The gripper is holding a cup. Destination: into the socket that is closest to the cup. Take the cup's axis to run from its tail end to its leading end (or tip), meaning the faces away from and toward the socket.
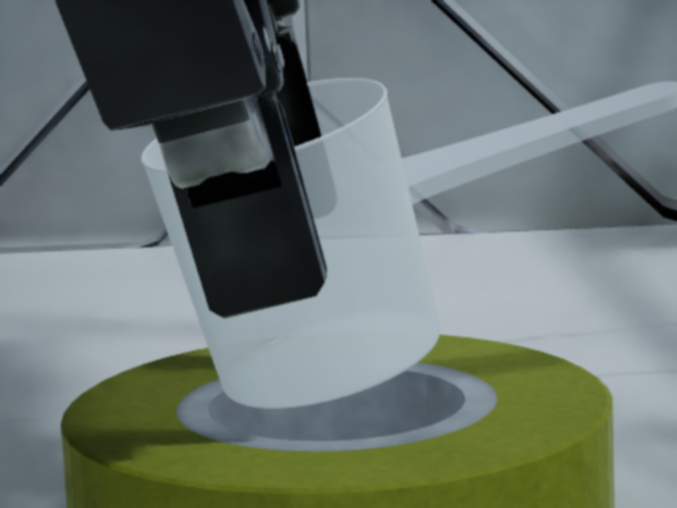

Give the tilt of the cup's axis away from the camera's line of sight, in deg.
70°
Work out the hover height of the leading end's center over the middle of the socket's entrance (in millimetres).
8 mm
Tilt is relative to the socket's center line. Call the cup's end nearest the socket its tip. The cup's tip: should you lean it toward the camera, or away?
toward
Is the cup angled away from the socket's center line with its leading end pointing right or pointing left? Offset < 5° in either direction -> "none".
Right
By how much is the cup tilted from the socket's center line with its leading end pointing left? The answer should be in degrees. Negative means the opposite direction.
-13
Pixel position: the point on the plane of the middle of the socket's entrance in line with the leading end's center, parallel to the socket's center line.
(334, 400)
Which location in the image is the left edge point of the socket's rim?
(208, 407)
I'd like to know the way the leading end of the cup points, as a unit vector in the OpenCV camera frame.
[0.26, 0.92, 0.30]
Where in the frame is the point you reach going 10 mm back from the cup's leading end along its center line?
(318, 312)
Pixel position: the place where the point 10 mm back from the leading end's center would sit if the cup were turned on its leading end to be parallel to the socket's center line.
(330, 309)
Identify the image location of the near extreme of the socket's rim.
(338, 440)
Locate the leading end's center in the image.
(332, 360)
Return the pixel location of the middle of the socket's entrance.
(336, 402)
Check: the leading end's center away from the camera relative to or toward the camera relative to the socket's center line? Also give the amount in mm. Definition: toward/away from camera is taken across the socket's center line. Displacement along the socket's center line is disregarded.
Away, 1 mm
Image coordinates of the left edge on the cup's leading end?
(223, 389)
